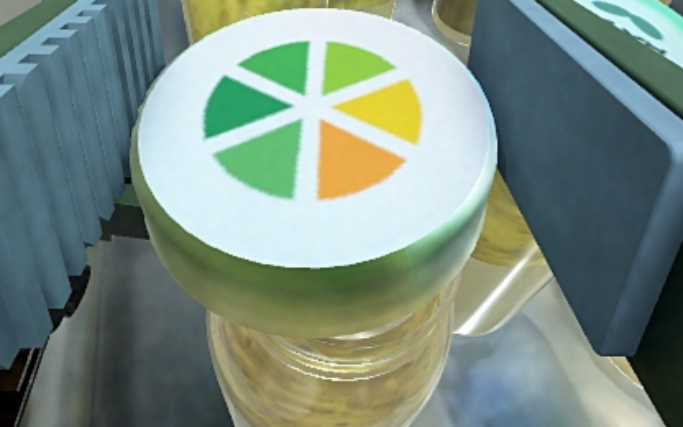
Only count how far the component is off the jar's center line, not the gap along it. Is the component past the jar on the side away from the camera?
No
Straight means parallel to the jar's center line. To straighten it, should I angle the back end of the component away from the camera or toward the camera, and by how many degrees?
Toward the camera, 5 degrees
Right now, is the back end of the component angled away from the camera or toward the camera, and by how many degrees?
Away from the camera, 5 degrees
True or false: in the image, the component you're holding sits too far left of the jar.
True
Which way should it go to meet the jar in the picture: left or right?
Right
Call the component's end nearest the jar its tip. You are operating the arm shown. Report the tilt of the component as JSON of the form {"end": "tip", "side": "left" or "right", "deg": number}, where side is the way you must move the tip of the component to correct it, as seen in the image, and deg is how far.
{"end": "tip", "side": "left", "deg": 5}
